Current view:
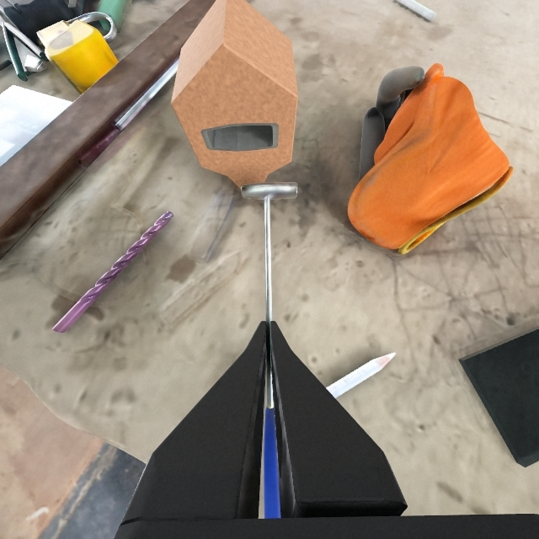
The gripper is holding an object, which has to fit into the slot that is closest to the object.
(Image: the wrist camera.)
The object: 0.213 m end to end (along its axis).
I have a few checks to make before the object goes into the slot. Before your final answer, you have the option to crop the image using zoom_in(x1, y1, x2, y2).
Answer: zoom_in(140, 70, 390, 320)
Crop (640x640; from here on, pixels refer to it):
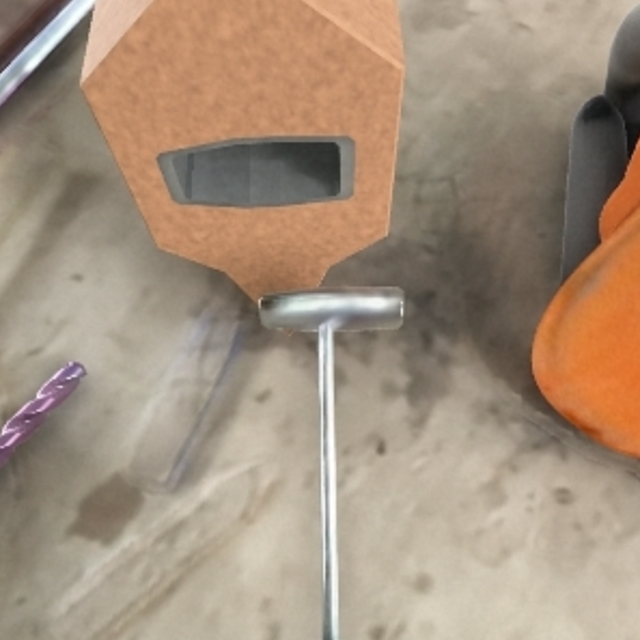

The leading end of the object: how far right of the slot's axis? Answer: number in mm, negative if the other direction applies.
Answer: 18.6

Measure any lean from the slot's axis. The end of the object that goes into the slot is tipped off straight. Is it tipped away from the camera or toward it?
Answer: toward

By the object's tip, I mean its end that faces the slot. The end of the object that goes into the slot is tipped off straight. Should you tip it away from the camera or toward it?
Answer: away

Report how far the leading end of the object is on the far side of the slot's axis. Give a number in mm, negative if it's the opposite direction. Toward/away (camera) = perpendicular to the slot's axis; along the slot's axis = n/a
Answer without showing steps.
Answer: 12.5

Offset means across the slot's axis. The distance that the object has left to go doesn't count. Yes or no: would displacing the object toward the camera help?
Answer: Yes

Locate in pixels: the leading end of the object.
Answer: [331, 290]

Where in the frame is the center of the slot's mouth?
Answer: [259, 175]

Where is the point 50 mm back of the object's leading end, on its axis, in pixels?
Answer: [335, 470]

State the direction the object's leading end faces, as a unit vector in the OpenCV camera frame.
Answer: [-0.02, -0.99, 0.14]

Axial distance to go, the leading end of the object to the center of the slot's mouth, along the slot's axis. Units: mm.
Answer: 24.0 mm

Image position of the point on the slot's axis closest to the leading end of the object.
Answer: [257, 248]

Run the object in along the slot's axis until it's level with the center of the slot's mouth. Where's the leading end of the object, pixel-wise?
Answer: [328, 222]
